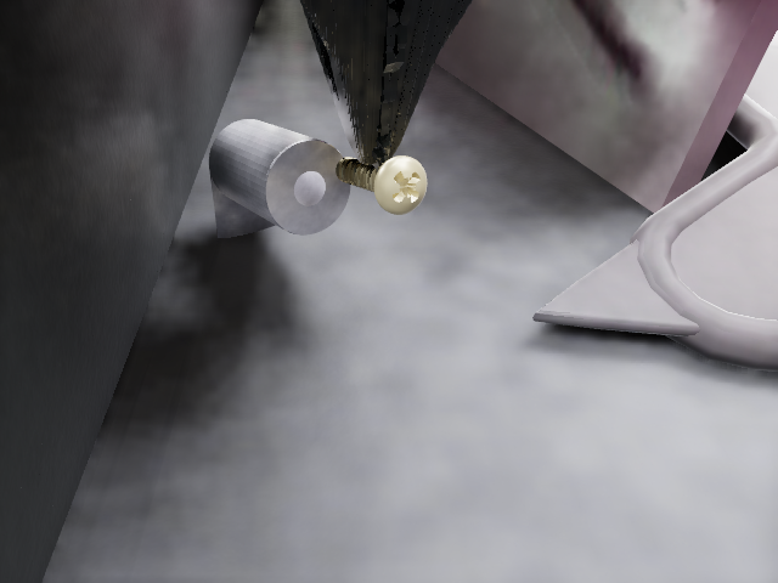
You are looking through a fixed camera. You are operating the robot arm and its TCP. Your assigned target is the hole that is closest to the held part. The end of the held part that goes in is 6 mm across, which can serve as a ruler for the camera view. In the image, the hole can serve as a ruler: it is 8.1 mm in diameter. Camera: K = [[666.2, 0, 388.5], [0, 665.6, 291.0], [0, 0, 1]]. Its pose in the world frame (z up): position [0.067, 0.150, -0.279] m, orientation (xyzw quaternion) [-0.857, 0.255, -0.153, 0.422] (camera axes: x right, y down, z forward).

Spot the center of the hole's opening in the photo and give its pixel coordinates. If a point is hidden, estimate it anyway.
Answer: [309, 188]
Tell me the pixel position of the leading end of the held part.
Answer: [347, 169]
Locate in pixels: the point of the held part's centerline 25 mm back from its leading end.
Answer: [400, 185]
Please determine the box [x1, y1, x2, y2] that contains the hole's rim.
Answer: [294, 171, 325, 206]
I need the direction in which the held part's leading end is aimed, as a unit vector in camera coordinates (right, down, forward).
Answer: [-0.49, -0.28, 0.83]
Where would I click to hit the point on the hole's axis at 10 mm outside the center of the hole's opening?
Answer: [331, 198]
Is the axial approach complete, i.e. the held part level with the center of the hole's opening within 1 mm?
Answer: Yes
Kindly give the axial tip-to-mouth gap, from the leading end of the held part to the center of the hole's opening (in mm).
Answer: 0 mm
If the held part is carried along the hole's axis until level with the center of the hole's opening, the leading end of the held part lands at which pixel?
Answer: [346, 169]
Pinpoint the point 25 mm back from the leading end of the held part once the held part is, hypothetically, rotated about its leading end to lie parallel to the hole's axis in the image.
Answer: [409, 192]
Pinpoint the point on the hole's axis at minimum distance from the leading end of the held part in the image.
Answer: [310, 189]
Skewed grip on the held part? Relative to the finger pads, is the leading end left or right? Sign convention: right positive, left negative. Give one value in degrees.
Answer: -15
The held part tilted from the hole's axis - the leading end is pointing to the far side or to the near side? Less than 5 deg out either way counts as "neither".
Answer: Far side
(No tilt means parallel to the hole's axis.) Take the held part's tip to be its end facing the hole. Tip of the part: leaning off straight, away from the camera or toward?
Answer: Away
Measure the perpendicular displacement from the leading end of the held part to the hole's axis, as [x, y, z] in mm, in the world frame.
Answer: [-10.1, -0.5, -2.2]
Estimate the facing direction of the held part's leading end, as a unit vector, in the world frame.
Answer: [0.08, 0.95, -0.29]
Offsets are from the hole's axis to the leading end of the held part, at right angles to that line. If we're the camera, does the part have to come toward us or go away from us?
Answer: toward us
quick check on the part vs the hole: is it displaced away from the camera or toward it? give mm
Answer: away from the camera, 7 mm
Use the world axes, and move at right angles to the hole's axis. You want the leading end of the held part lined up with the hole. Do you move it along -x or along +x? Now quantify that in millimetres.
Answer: -x, 10 mm
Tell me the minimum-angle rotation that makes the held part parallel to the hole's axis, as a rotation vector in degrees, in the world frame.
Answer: [5, 1, 4]
